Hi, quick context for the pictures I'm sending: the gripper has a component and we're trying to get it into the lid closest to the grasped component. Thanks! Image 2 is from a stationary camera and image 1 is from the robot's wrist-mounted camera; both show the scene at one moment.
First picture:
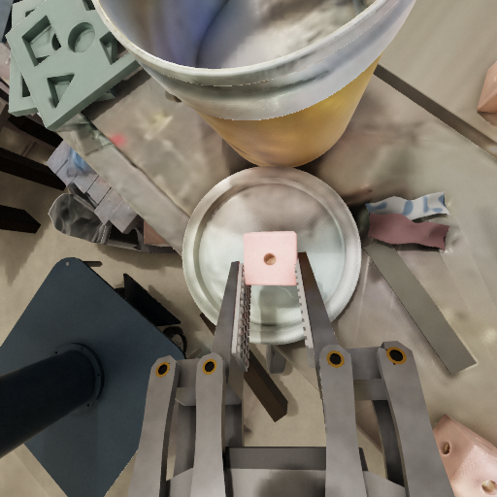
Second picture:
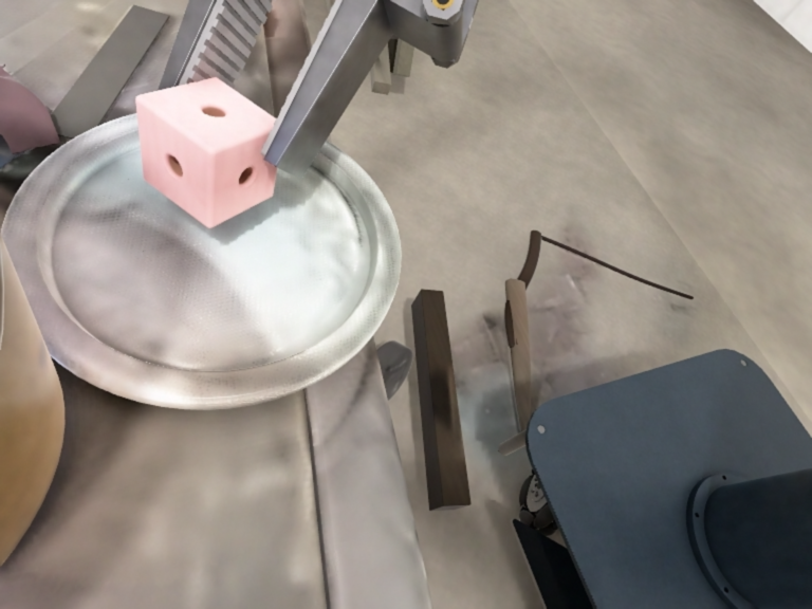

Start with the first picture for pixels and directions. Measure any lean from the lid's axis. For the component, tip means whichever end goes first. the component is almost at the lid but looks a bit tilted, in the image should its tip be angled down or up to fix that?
its tip should be angled down.

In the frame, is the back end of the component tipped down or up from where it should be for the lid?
down

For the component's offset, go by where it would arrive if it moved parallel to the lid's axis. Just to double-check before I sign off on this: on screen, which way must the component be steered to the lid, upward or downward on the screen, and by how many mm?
Upward, 1.1 mm

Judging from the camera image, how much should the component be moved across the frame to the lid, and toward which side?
6.8 mm toward the left

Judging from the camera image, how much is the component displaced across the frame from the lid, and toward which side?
6.8 mm toward the right

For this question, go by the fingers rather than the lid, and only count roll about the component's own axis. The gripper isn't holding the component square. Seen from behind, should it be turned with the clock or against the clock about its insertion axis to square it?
It should be turned against the clock.

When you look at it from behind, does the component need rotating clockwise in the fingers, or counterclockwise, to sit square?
counterclockwise

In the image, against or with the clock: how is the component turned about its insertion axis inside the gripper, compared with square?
with the clock

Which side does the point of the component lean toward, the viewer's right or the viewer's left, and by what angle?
The viewer's left, 2°
